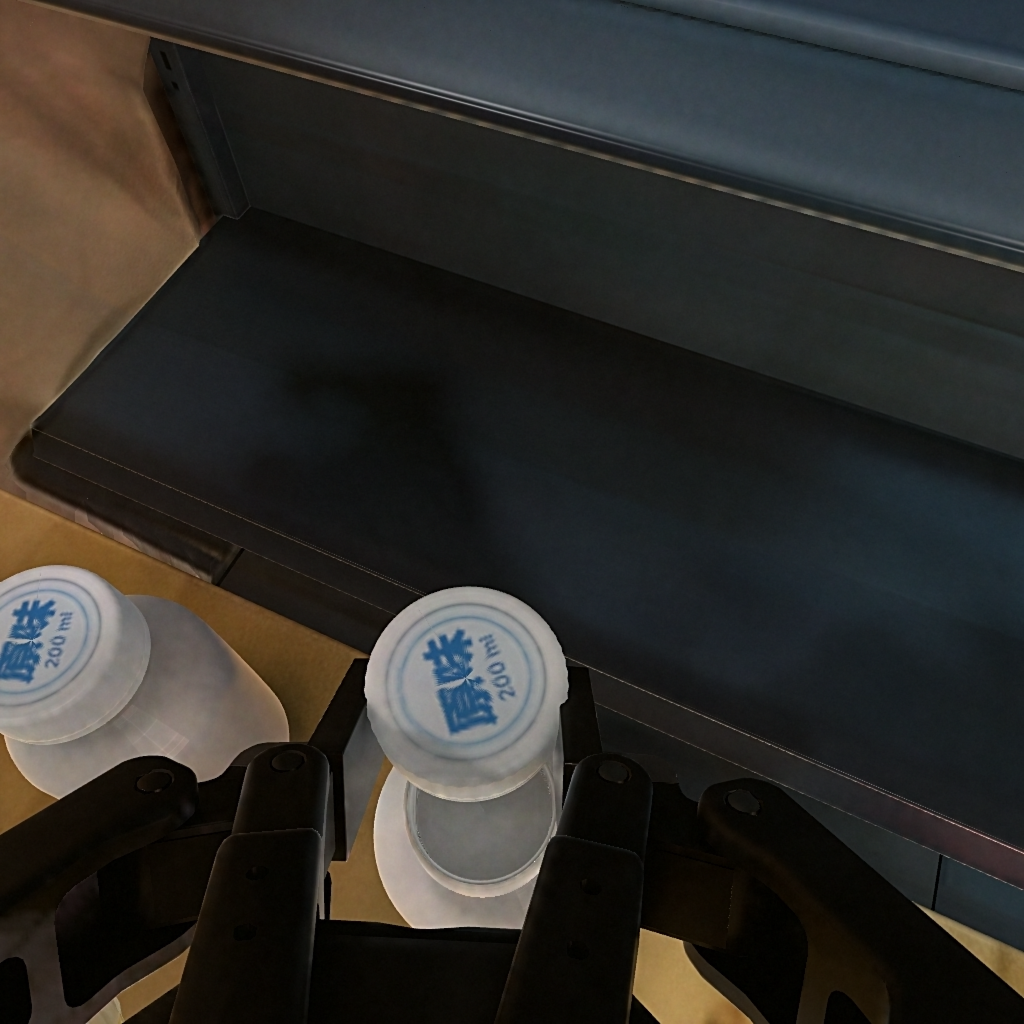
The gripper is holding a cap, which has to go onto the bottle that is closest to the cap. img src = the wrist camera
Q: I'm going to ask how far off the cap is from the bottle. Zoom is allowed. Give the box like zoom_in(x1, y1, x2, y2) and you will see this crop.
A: zoom_in(180, 520, 680, 1020)
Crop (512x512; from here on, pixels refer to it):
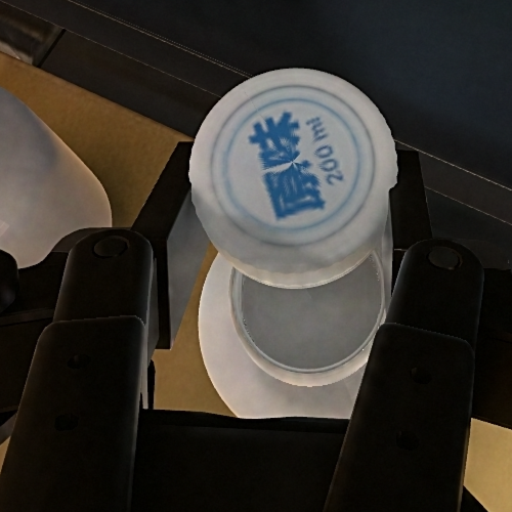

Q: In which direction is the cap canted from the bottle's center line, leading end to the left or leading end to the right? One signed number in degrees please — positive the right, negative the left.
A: 0

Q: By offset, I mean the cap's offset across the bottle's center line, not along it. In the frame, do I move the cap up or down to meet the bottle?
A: down

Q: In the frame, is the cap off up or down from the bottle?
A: up

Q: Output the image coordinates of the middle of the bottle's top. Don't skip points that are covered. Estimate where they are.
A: x=309, y=287

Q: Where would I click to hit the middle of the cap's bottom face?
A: x=297, y=186

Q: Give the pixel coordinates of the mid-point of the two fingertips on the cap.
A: x=298, y=187

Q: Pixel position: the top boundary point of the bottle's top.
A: x=311, y=205

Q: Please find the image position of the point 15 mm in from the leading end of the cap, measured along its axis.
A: x=293, y=164

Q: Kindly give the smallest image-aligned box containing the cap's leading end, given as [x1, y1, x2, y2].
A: [200, 95, 394, 288]

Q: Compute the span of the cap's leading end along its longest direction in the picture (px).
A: 197 px

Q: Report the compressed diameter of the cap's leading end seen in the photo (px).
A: 191 px

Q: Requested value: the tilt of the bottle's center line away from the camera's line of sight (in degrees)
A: 9 degrees

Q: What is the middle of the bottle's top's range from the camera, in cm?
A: 16.9 cm

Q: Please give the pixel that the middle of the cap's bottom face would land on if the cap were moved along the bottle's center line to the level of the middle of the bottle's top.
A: x=299, y=198
